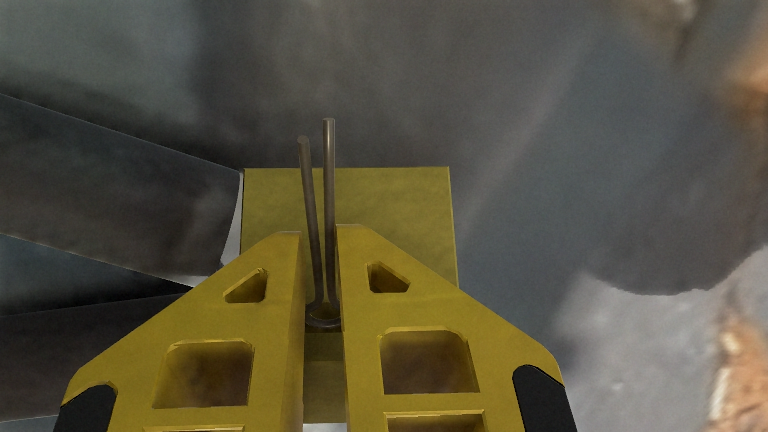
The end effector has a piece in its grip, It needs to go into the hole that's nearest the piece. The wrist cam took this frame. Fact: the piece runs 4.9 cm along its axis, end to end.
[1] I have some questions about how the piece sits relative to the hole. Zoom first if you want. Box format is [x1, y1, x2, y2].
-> [230, 210, 410, 390]
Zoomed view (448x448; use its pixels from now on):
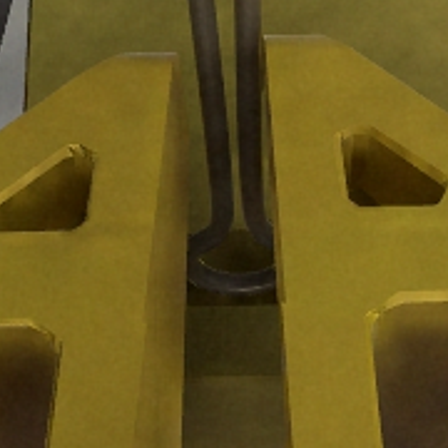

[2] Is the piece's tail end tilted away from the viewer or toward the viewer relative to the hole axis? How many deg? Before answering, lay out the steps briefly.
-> If it were straight, the piece would be seen about 22° from end-on
It's seen about 30° from end-on
Its tail end leans 30 - 22 = 8° away from the viewer, so its leading end points toward the viewer
Answer: away, 8°

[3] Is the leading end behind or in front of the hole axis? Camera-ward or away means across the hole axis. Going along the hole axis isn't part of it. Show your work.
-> Leading end at [243, 290], hole at [264, 265]
Gap along the axis ≈ 2.8 mm
Pushed straight in, it lands at [244, 305]
Its miss has a component of 38.7 px toward the viewer
Scale that way ≈ 13.65 px/mm
Offset = 38.7 / 13.65 = 2.8 mm
Answer: in front

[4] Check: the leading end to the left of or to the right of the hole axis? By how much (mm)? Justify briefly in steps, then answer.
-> Leading end at [243, 290], hole at [264, 265]
Gap along the axis ≈ 2.8 mm
Pushed straight in, it lands at [244, 305]
Its miss has a component of 22.1 px to the left
Scale that way ≈ 14.68 px/mm
Offset = 22.1 / 14.68 = 1.5 mm
Answer: left, 1.5 mm

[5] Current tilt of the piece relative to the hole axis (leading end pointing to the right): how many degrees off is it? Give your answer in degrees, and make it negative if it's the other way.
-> 0
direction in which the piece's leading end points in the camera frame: [-0.02, 0.60, 0.80]
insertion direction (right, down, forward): [-0.03, 0.49, 0.87]
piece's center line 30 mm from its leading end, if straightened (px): [231, 83]
